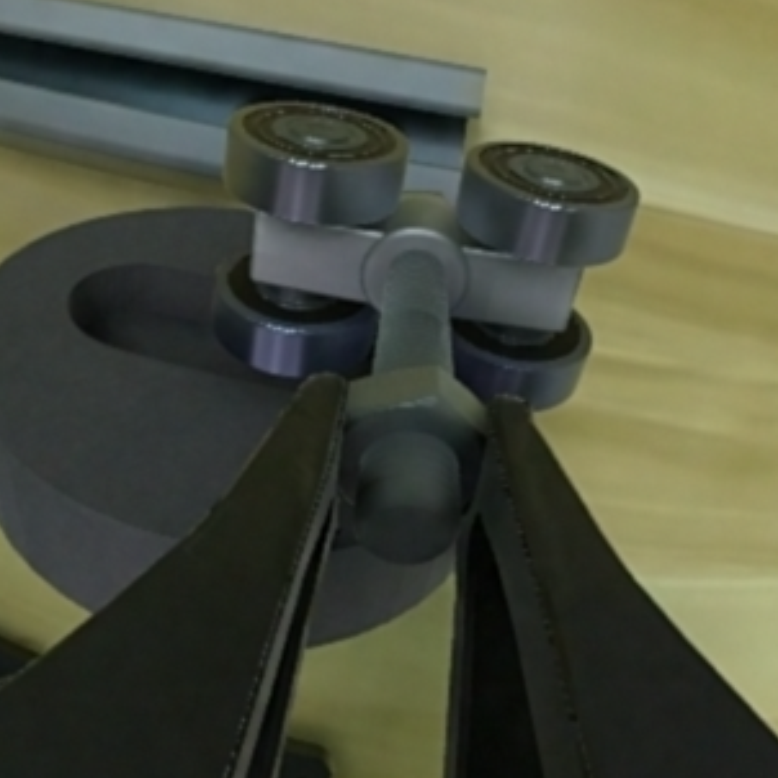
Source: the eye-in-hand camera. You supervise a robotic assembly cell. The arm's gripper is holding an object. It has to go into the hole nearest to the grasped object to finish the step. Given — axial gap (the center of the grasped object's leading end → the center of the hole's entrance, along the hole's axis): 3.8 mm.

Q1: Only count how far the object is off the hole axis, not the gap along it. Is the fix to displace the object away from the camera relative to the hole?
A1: Yes
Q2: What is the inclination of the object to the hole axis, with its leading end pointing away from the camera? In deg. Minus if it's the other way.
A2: +0.4
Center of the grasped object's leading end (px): (397, 349)
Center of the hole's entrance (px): (242, 327)
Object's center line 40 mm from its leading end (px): (432, 181)
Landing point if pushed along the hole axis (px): (394, 362)
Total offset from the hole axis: 34.3 mm
